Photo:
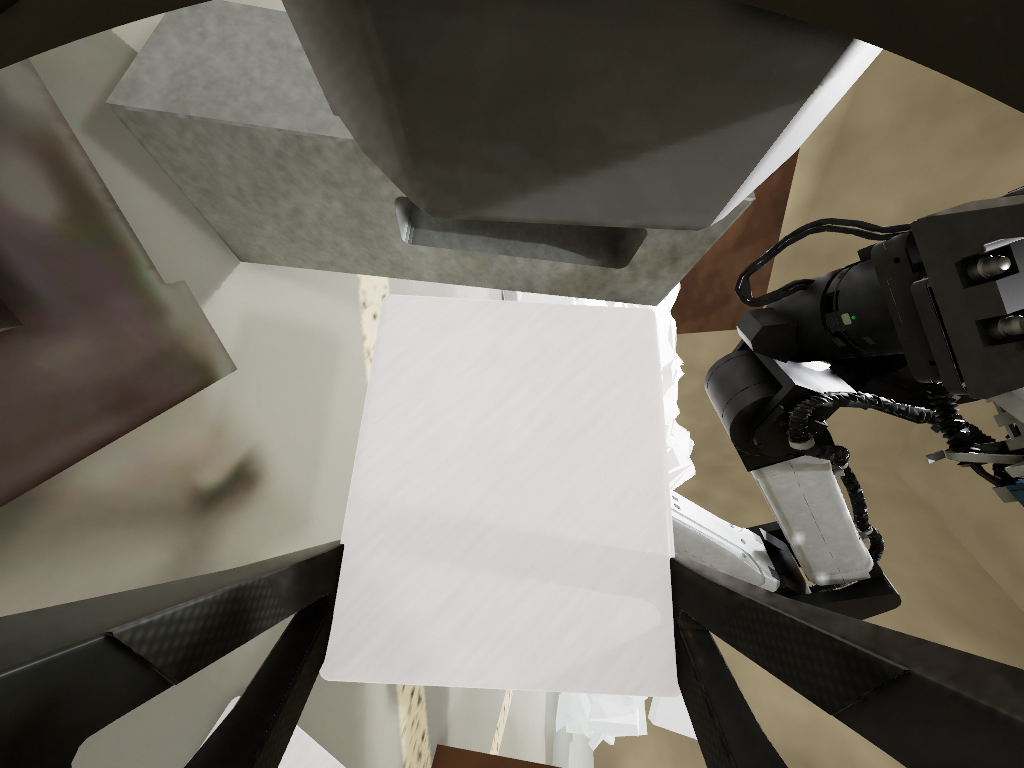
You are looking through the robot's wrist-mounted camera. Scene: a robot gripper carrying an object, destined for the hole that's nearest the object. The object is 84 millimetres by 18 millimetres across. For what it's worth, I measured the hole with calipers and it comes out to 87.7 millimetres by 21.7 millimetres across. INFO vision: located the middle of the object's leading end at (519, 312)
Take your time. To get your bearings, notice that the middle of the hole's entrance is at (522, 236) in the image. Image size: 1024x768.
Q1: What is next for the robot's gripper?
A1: Tilt the object's tail end 4 degrees toward the viewer, pivoting on its leading end. Turn it 6 degrees clockwise, as seen from its tail end. Shift the object 2 mm away from the viewer. Then guide it straight in.
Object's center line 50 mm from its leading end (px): (511, 470)
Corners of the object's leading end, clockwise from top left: (382, 290), (657, 306), (637, 330), (398, 317)
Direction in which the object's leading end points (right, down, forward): [0.05, -0.96, 0.29]
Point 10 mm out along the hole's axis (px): (521, 258)
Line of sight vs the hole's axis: 47 degrees
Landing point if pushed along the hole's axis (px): (521, 232)
